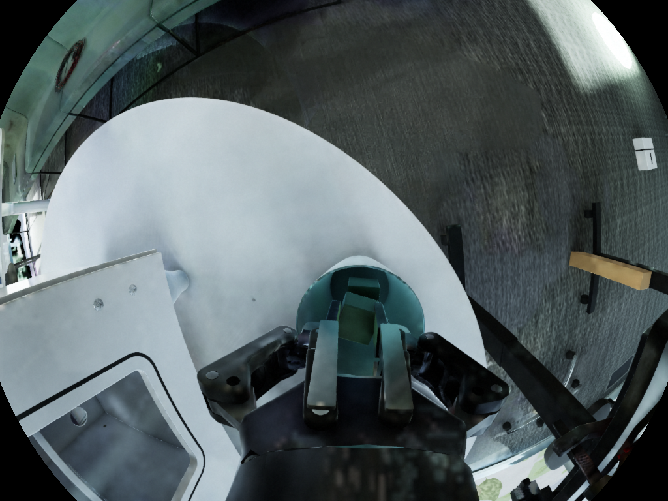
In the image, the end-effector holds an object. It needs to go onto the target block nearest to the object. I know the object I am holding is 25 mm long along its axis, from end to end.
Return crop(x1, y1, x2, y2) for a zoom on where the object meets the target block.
crop(290, 250, 390, 350)
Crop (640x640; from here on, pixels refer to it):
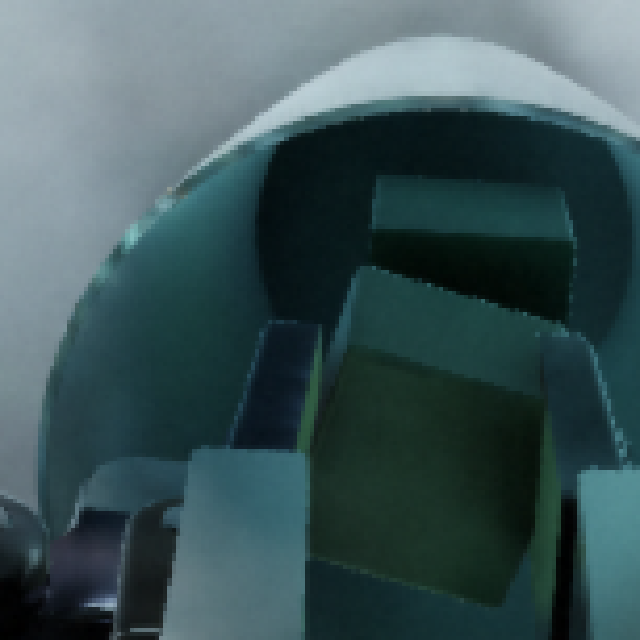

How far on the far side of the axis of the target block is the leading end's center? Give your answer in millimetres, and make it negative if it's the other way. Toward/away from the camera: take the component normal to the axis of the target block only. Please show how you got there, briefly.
Leading end at (429, 386), target block at (465, 332)
Gap along the axis ≈ 10.9 mm
Pushed straight on, it lands at (429, 351)
Its miss has a component of 18.4 px further from the camera
Scale that way ≈ 7.39 px/mm
Offset = 18.4 / 7.39 = 2.5 mm
Answer: 2.5

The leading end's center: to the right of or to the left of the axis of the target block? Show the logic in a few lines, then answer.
Leading end at (429, 386), target block at (465, 332)
Gap along the axis ≈ 10.9 mm
Pushed straight on, it lands at (429, 351)
Its miss has a component of 37.1 px to the left
Scale that way ≈ 8.07 px/mm
Offset = 37.1 / 8.07 = 4.6 mm
Answer: Left

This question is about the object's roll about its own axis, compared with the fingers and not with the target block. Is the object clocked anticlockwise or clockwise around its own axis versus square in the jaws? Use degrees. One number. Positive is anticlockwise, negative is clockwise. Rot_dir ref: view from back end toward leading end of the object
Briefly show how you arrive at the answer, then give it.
Across its leading end, its midline runs from (326, 355) to (530, 416)
Square in the fingers, that would run from (321, 379) to (536, 392)
So it's rolled about 14° clockwise
Answer: -14

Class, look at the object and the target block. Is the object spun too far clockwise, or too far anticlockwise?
clockwise

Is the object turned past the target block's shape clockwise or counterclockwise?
clockwise

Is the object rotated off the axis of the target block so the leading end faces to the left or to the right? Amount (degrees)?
0 degrees

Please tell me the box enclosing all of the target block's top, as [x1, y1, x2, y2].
[355, 227, 579, 430]

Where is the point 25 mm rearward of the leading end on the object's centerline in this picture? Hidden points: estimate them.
(427, 485)

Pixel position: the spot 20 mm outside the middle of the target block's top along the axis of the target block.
(469, 397)

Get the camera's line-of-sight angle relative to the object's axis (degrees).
24 degrees

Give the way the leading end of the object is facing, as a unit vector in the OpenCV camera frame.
[0.09, -0.18, 0.98]

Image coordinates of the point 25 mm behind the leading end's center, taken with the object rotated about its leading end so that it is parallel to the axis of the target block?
(428, 482)

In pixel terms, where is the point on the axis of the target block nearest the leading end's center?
(467, 366)

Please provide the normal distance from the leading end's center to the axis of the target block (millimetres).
5.2 mm
